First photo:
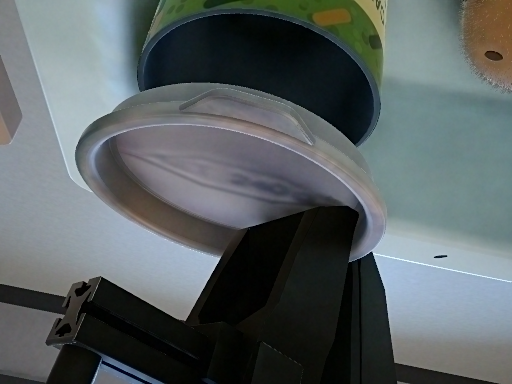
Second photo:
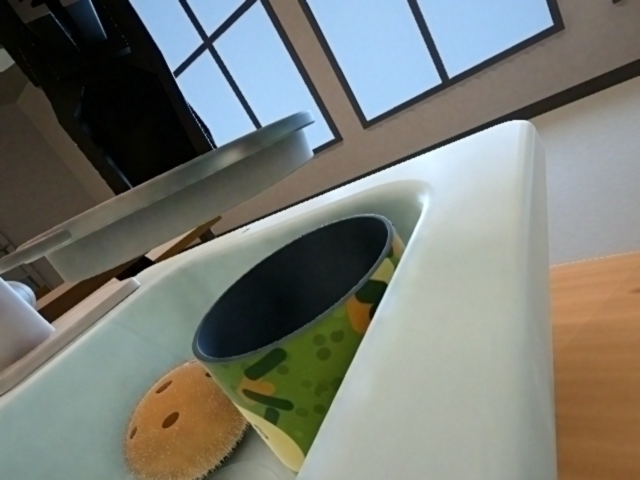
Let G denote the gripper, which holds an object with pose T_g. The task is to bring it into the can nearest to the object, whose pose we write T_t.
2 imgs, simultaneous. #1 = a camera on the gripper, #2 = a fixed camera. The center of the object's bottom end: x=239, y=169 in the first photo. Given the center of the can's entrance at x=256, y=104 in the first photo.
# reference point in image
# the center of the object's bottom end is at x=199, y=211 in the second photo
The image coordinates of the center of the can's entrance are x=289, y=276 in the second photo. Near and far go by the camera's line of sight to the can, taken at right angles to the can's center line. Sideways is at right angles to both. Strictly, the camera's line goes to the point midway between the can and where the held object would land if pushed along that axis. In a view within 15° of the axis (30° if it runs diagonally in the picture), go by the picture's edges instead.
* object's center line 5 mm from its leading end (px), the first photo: x=233, y=190
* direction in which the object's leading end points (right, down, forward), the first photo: [0.22, -0.87, 0.44]
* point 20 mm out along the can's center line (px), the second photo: x=250, y=216
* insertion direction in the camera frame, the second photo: [0.50, 0.81, 0.30]
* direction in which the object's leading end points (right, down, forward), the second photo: [0.42, 0.86, 0.28]
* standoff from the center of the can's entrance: 28.8 mm
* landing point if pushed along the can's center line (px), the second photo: x=267, y=306
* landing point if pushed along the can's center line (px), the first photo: x=260, y=70
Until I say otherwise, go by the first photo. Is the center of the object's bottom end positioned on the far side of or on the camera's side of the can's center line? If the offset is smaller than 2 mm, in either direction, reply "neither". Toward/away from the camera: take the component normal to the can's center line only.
camera's side
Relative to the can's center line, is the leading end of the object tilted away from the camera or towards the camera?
towards
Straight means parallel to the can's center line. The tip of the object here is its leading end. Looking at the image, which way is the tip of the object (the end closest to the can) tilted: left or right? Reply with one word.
right
